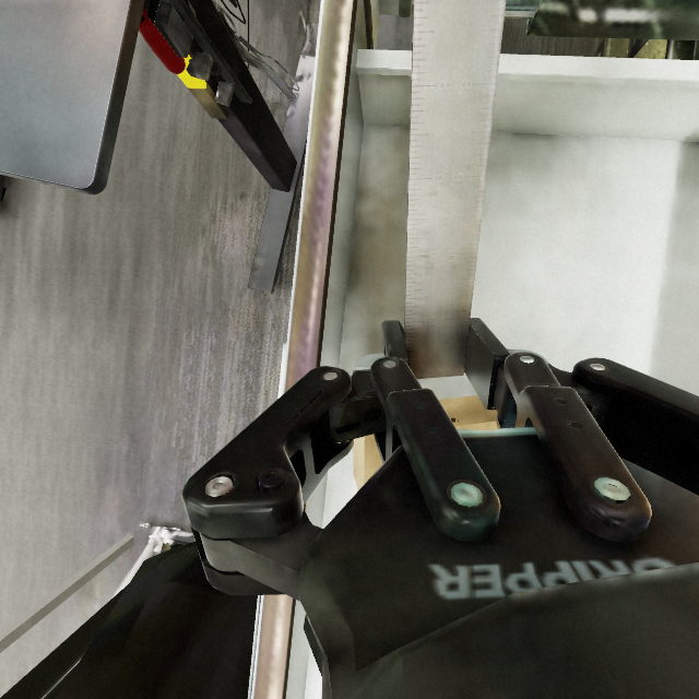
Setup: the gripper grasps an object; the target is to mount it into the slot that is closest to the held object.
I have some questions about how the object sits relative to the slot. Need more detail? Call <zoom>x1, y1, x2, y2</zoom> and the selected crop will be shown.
<zoom>240, 80, 660, 500</zoom>
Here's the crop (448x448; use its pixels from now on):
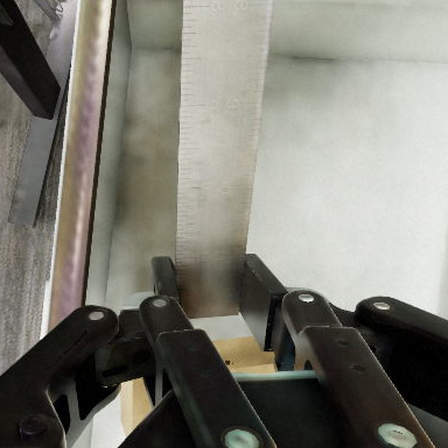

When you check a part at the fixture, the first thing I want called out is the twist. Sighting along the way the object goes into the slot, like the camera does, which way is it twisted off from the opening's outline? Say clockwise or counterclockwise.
clockwise

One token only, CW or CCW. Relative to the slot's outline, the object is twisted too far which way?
CW

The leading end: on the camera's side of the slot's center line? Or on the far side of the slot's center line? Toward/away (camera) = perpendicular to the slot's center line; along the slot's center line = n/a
Camera's side

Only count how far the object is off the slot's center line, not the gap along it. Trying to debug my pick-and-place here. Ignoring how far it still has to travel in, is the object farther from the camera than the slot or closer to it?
Closer

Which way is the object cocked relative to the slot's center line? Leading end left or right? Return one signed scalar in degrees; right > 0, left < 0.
+1

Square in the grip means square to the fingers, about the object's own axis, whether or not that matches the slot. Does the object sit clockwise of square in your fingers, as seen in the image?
No

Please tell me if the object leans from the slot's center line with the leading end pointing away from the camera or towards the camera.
Away

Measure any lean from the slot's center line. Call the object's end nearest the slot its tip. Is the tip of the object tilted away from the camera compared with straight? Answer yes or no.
yes
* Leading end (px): [206, 317]
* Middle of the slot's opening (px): [202, 365]
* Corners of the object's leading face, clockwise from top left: [173, 319], [237, 313], [238, 315], [173, 320]
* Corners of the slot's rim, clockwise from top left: [170, 367], [230, 360], [233, 364], [173, 372]
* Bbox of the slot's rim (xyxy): [170, 360, 233, 372]
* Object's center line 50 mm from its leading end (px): [215, 191]
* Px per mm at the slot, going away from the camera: 1.2
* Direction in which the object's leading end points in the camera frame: [0.04, 0.89, 0.46]
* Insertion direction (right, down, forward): [0.01, 0.92, 0.39]
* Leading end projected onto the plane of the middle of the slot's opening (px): [200, 380]
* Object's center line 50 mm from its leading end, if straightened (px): [216, 188]
